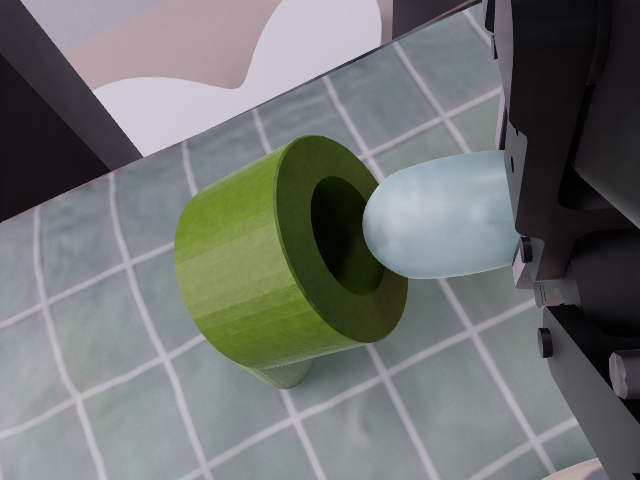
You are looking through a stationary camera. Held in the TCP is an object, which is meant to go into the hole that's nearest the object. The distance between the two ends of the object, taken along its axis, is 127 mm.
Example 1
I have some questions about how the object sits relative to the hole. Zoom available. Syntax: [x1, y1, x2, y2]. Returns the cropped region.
[270, 110, 540, 380]
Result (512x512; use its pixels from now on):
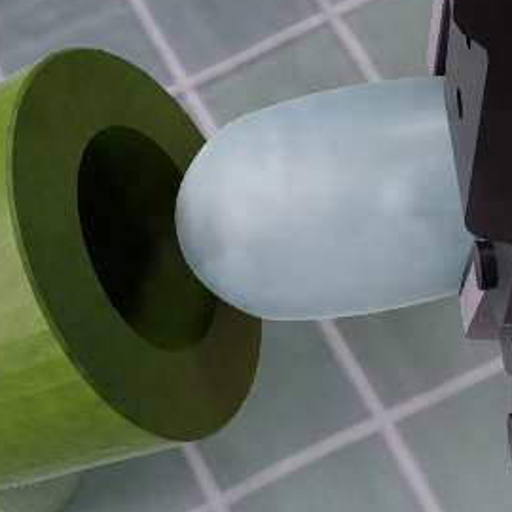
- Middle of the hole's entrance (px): [151, 236]
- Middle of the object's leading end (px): [182, 231]
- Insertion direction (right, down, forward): [-0.77, 0.30, 0.57]
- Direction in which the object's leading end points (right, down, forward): [-0.89, 0.16, 0.43]
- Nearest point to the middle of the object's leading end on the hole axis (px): [173, 228]
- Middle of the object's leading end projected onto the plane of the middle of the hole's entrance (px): [160, 240]

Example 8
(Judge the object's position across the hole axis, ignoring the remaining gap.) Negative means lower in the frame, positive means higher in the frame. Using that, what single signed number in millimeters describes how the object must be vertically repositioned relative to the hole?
+1.0 mm

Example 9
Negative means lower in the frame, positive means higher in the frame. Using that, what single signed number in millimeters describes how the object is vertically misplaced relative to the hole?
-1.0 mm

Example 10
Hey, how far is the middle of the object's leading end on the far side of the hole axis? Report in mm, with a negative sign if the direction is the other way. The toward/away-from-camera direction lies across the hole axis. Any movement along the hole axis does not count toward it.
2.0

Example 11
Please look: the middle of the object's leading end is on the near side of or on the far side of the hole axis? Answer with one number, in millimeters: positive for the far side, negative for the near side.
2.0

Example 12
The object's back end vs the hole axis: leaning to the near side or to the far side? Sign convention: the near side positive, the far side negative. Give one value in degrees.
-9

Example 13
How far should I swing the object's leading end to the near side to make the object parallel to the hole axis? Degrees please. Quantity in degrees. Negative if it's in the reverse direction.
-9
